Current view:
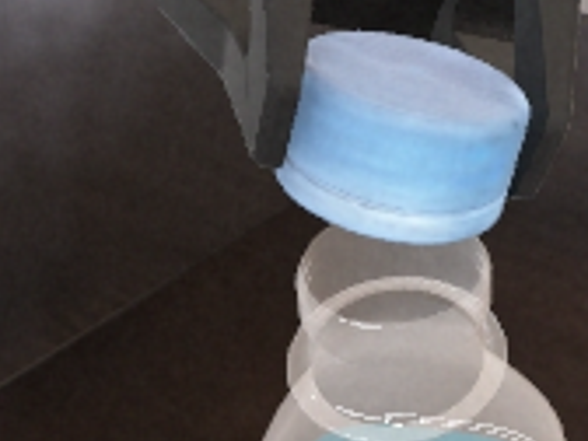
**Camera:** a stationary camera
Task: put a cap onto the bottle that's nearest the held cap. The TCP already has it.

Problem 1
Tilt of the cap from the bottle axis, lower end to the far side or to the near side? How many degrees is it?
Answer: 5° to the near side
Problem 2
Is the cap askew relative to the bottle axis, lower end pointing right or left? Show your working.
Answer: Lower end at [389, 179]
10 mm back along its center line: [407, 111]
If it were straight, that would be at [386, 113]
The difference has a component of 20.4 px right
At about 7.87 px/mm, that's 20.4 / 7.87 = 2.6 mm
Its back end leans asin(2.6 / 10) = 15° that way, so its lower end points left
=> left
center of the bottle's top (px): [394, 262]
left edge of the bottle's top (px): [295, 269]
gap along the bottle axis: 13.2 mm
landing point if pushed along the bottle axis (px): [393, 259]
